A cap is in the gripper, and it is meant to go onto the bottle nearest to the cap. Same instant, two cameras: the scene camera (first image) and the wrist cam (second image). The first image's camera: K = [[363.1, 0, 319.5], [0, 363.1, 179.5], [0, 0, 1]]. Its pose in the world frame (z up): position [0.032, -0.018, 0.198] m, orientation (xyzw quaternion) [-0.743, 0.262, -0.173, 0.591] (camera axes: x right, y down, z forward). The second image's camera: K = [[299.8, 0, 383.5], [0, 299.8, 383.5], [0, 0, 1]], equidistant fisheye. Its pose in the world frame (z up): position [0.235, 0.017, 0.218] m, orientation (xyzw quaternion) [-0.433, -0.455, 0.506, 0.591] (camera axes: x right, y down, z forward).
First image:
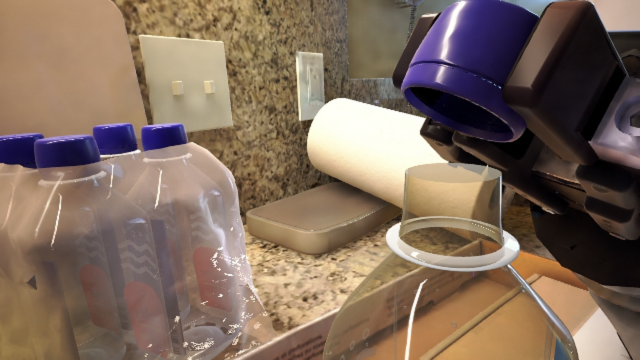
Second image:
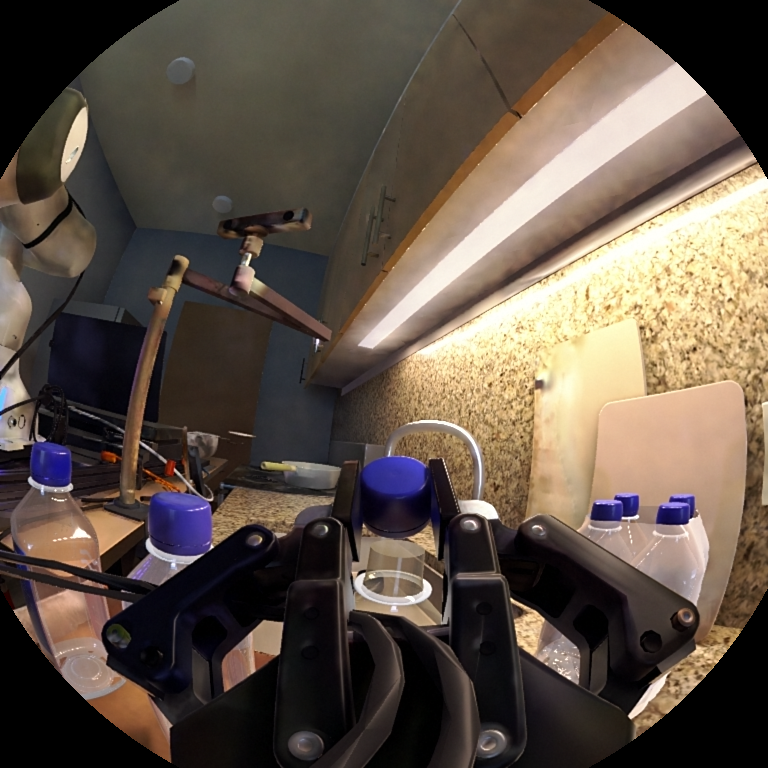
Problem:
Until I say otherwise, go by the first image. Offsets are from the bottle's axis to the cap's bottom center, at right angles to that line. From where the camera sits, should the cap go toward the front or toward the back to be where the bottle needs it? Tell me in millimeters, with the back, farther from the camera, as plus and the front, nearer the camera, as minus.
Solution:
+2.7 mm
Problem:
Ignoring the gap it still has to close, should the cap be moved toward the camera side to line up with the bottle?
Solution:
No
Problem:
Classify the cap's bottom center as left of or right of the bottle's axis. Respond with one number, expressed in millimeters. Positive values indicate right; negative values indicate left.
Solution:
0.5
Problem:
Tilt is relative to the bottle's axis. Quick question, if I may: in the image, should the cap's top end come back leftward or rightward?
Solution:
It should come back 24° leftward.
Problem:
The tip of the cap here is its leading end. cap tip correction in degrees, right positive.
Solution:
24
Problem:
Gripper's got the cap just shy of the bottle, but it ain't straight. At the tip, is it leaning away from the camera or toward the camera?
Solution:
Toward
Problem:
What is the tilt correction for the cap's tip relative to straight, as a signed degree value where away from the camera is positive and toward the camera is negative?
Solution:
+21°
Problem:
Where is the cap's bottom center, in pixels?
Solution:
(455, 115)
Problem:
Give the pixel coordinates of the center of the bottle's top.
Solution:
(451, 171)
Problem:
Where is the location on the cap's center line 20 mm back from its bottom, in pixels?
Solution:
(495, 39)
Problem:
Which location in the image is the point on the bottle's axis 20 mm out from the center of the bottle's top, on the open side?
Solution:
(454, 90)
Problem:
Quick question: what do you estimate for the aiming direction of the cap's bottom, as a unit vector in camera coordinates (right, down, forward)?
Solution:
[-0.46, 0.89, 0.05]
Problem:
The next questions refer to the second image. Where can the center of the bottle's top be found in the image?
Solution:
(397, 547)
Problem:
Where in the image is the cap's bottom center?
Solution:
(396, 514)
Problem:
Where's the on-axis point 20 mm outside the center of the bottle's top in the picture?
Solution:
(402, 502)
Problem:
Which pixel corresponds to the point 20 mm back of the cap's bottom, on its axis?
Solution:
(395, 476)
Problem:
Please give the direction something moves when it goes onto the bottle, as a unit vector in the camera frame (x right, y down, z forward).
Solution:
[-0.10, 0.97, -0.21]
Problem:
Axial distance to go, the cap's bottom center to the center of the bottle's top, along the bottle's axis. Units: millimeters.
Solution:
14.4 mm
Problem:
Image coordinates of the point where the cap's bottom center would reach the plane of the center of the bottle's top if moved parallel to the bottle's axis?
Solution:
(392, 546)
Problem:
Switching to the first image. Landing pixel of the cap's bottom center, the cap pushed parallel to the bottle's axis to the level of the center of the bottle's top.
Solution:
(453, 173)
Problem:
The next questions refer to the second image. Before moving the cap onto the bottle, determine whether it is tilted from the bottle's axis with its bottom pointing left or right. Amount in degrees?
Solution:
Right, 5°
